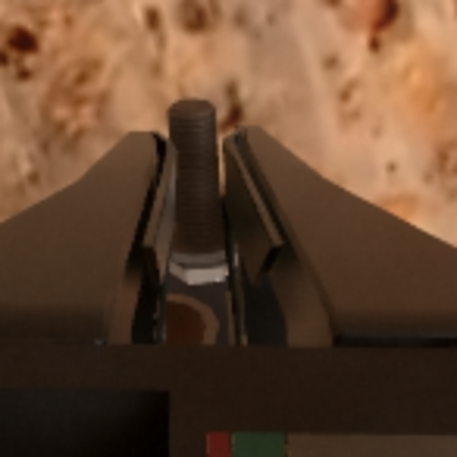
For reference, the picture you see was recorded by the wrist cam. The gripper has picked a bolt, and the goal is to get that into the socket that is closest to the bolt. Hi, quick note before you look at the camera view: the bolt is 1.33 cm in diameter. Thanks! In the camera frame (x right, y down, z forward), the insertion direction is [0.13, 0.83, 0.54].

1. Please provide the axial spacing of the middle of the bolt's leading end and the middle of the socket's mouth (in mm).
8
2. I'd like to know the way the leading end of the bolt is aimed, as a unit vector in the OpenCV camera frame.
[0.07, 0.89, 0.44]
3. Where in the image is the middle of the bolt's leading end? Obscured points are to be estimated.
(202, 271)
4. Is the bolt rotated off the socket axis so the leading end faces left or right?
Left
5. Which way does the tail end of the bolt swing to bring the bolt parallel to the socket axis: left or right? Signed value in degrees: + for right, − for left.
-4
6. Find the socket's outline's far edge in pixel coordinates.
(148, 301)
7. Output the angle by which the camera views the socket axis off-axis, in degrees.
53
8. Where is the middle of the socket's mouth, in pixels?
(152, 333)
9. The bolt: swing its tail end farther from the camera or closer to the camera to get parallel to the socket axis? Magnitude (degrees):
7° closer
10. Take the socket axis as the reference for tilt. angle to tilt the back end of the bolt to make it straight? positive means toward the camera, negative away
+7°
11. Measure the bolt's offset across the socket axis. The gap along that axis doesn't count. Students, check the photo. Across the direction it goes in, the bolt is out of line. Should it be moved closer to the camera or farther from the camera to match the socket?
Closer
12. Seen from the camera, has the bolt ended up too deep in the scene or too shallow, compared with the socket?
Too deep
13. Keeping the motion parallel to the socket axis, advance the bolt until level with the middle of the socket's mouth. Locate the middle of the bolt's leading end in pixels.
(209, 312)
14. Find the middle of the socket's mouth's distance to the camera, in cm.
17.5 cm
